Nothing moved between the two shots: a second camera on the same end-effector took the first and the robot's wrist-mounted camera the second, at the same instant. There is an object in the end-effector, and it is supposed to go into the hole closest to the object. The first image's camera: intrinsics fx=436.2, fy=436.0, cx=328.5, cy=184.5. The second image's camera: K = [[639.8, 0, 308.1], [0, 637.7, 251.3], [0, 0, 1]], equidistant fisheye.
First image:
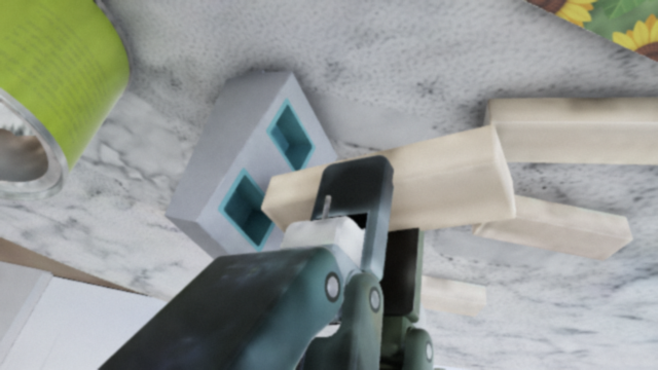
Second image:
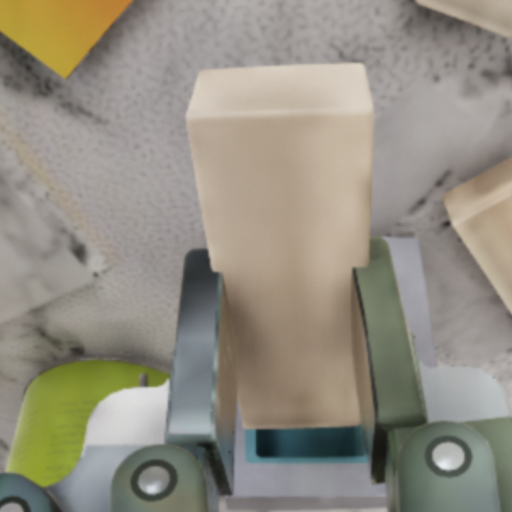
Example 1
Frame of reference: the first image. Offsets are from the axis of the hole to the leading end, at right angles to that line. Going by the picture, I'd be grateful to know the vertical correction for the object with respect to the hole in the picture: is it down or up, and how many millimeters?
Down, 1.5 mm

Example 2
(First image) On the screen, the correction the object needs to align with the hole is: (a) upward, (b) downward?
(b) downward

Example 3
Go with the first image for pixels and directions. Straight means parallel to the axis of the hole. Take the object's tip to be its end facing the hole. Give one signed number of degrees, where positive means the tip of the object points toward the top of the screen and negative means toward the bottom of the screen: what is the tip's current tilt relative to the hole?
-16

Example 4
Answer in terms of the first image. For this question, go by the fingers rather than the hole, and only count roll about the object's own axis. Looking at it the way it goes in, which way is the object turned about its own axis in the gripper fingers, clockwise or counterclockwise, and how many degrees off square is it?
2° clockwise

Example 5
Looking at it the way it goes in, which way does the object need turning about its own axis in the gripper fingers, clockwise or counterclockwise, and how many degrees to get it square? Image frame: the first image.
2° counterclockwise

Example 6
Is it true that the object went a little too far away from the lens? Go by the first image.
No

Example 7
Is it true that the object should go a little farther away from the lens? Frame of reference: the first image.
Yes

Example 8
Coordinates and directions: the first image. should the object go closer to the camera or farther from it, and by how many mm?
farther from the camera, 3.7 mm

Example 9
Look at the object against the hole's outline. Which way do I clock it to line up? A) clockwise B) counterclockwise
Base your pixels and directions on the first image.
B

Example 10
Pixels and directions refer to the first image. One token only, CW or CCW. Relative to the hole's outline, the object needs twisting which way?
CCW

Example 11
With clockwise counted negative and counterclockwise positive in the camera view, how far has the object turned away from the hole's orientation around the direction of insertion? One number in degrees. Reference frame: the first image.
-2°
